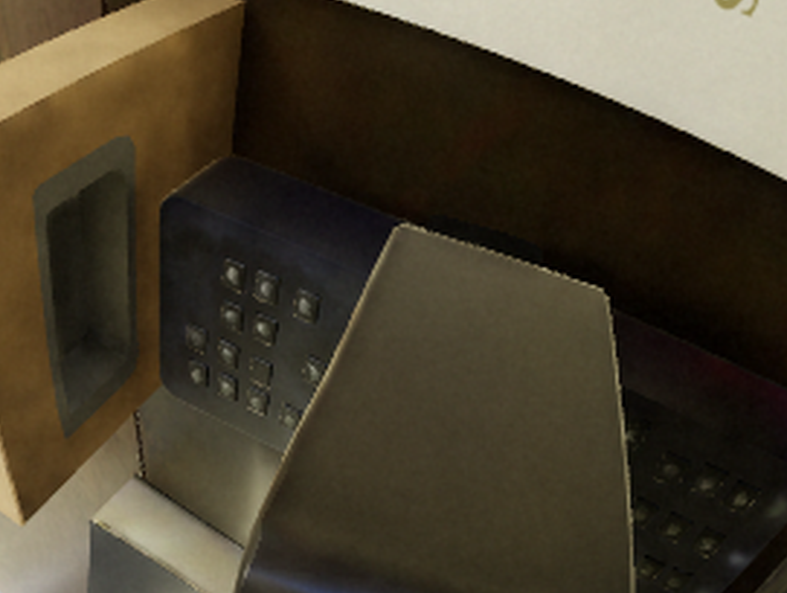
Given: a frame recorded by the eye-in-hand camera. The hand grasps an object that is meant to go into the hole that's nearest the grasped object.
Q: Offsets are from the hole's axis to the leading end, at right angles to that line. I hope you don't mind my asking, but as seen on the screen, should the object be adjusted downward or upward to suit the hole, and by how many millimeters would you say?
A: Downward, 14.0 mm
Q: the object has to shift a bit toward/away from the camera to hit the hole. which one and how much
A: toward, 9.0 mm
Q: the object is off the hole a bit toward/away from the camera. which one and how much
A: away, 9.0 mm
